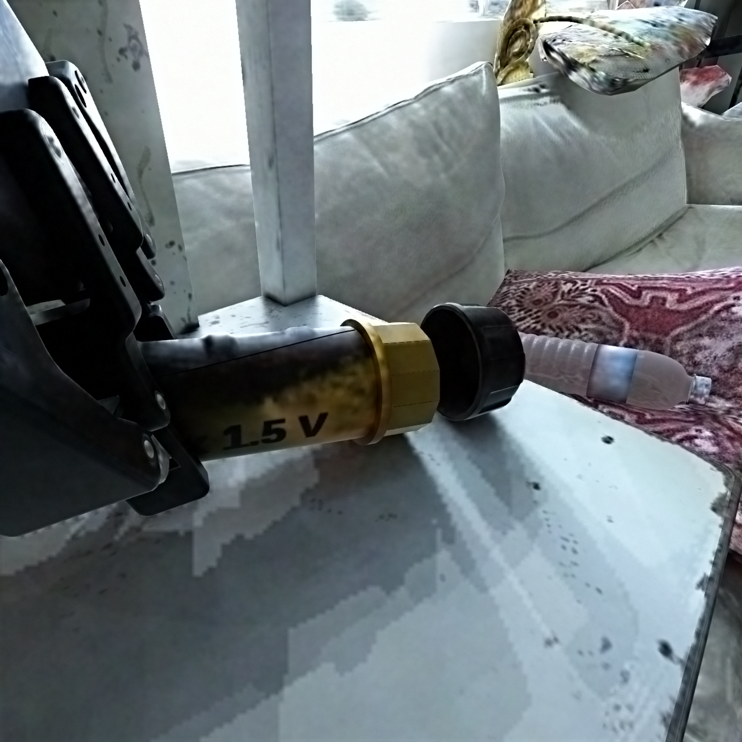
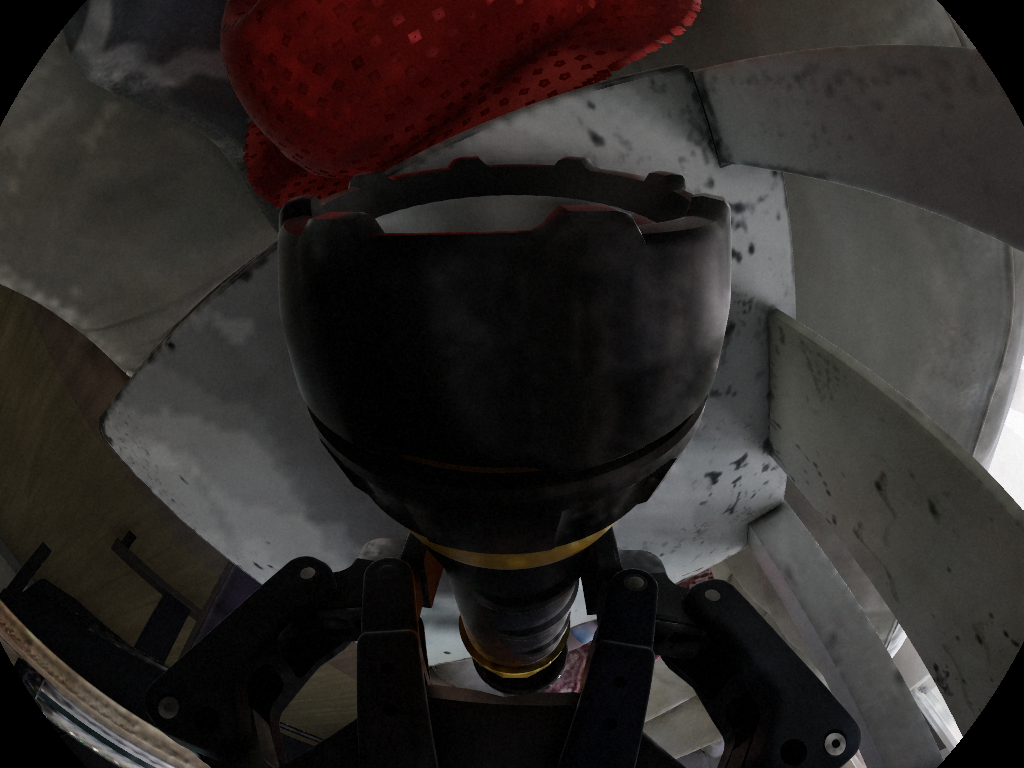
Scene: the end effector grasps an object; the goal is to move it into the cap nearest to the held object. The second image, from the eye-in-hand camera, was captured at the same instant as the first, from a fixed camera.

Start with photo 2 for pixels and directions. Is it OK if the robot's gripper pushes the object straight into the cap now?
Not yet. Tilt the object's tail end 3° away from the viewer, pivoting on its leading end. Move the object 2.5 mm to the right and 1.9 mm toward the viewer. Then slide it straight in.
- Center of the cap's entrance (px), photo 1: [445, 362]
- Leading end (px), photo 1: [409, 375]
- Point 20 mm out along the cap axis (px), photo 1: [405, 369]
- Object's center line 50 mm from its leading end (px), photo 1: [294, 389]
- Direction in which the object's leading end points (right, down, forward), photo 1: [0.90, -0.10, 0.43]
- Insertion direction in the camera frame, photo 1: [0.91, -0.14, 0.39]
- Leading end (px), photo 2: [515, 636]
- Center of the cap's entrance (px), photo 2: [519, 650]
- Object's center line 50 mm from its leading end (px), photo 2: [513, 603]
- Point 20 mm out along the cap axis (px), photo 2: [520, 639]
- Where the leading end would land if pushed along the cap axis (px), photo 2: [515, 647]
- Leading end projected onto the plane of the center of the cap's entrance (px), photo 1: [447, 369]
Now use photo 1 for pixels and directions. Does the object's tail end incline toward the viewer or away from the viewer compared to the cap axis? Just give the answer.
Toward
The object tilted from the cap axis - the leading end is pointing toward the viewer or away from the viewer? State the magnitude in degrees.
Away, 2°
